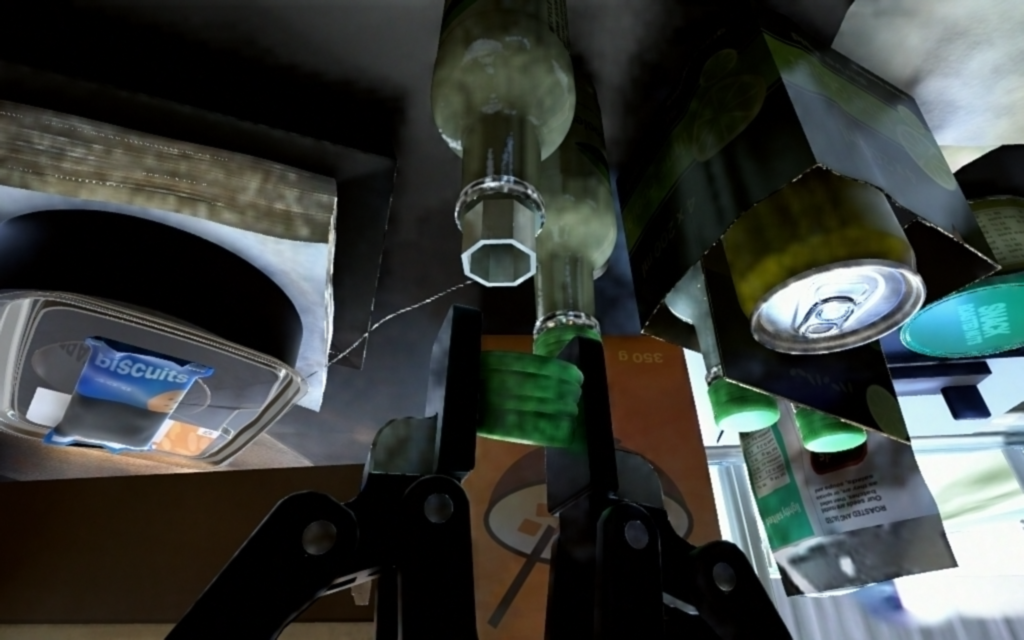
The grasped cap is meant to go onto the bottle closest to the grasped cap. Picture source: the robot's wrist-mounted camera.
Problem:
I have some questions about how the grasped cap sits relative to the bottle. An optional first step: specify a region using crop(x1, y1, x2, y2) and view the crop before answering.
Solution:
crop(310, 130, 690, 510)
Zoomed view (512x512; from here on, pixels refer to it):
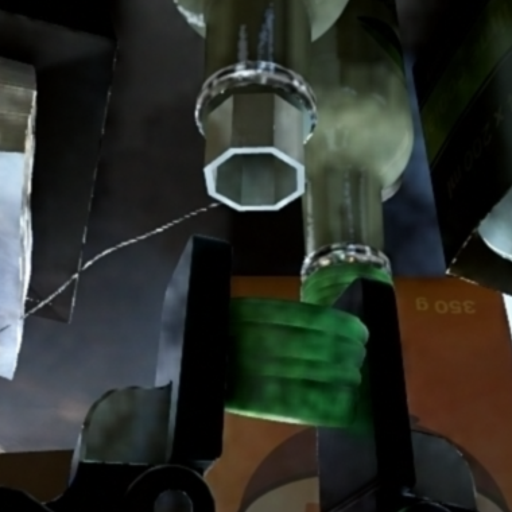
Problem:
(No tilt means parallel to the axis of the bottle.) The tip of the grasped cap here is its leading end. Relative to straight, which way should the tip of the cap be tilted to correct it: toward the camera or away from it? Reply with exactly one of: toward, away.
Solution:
away
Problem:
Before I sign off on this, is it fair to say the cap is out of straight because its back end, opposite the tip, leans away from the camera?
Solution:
Yes
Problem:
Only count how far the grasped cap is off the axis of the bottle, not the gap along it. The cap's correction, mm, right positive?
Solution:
-6.6 mm
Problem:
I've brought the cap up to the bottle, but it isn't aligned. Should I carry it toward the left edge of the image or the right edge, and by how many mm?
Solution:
The left edge, 6.6 mm
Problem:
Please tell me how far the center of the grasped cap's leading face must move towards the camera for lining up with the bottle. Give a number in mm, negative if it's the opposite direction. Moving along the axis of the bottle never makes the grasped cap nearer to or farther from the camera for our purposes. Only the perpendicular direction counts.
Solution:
-4.8
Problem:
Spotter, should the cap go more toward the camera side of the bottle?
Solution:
No
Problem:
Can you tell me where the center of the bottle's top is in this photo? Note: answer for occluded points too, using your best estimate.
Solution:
[255, 180]
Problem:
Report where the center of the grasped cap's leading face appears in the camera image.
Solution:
[291, 312]
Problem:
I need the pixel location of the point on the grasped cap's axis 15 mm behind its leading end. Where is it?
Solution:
[278, 403]
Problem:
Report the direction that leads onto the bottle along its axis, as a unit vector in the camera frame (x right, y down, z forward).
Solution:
[0.01, -0.84, 0.54]
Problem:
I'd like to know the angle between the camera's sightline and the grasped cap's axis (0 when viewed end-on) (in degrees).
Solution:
81°
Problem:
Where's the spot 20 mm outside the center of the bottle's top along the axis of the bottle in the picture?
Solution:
[253, 267]
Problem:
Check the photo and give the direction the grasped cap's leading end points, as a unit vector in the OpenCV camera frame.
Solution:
[0.15, -0.96, 0.23]
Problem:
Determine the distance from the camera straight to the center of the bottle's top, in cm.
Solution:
14.1 cm
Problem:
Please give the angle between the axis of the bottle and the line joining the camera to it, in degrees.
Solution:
51°
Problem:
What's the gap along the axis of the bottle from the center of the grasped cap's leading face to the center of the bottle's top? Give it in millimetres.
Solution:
31.7 mm
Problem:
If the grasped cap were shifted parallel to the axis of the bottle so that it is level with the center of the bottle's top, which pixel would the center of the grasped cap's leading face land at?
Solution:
[290, 164]
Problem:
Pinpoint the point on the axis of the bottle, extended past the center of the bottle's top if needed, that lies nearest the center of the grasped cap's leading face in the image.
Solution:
[252, 325]
